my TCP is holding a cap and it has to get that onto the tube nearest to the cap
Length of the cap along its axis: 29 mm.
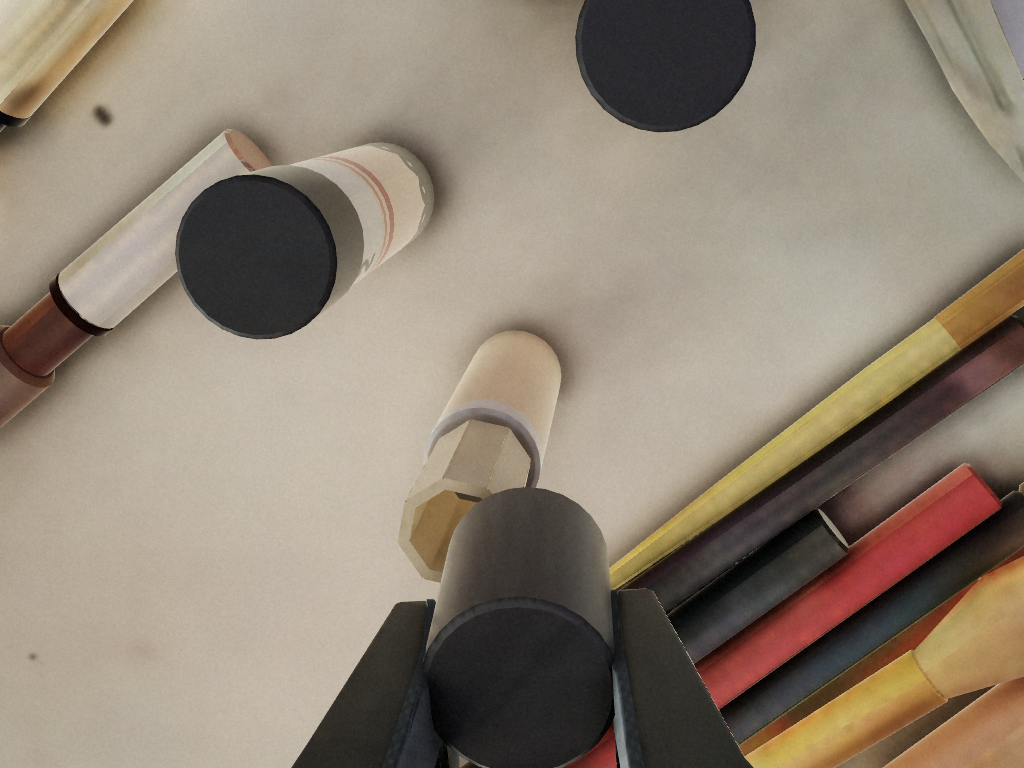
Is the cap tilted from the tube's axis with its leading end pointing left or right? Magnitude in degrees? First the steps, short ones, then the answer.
Leading end at [528, 560]
20 mm back along its center line: [522, 644]
If it were straight, that would be at [510, 639]
The difference has a component of 12.5 px right
At about 10.07 px/mm, that's 12.5 / 10.07 = 1.2 mm
Its back end leans asin(1.2 / 20) = 3° that way, so its leading end points left
=> 3° left
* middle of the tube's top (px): [454, 534]
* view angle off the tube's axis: 23°
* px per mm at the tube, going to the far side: 7.7
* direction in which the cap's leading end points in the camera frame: [0.04, -0.28, 0.96]
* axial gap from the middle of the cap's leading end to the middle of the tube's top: 4.8 mm
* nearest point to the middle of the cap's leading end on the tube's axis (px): [448, 549]
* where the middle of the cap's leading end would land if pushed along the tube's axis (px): [531, 544]
